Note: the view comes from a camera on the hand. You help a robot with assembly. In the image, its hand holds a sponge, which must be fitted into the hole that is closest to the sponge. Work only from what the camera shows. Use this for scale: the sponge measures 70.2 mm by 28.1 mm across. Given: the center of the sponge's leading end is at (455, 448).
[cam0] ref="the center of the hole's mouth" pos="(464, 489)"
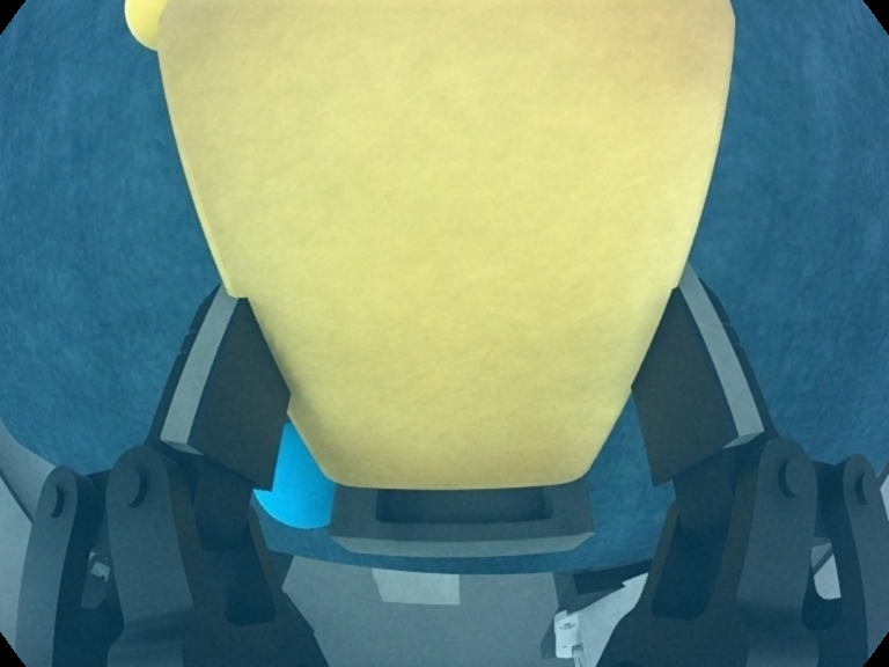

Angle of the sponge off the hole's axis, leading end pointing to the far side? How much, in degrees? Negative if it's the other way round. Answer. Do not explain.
-4

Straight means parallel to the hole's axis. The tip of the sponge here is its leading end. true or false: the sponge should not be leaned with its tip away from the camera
false

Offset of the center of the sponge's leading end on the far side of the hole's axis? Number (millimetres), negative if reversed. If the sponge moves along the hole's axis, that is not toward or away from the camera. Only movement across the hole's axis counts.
-4.9

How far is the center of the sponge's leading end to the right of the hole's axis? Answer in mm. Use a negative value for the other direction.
-2.4

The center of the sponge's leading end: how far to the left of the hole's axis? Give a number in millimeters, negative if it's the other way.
2.4

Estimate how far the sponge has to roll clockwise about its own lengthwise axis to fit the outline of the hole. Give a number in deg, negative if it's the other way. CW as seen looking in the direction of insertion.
0

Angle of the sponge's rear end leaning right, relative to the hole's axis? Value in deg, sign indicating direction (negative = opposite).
1

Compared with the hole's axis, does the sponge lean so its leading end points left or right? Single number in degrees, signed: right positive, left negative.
-1
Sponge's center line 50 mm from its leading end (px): (453, 309)
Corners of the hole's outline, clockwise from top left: (381, 457), (546, 454), (554, 518), (374, 521)
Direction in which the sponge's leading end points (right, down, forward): [0.03, 0.75, 0.66]
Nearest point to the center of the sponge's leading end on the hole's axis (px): (463, 433)
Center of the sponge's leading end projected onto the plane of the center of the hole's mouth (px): (458, 501)
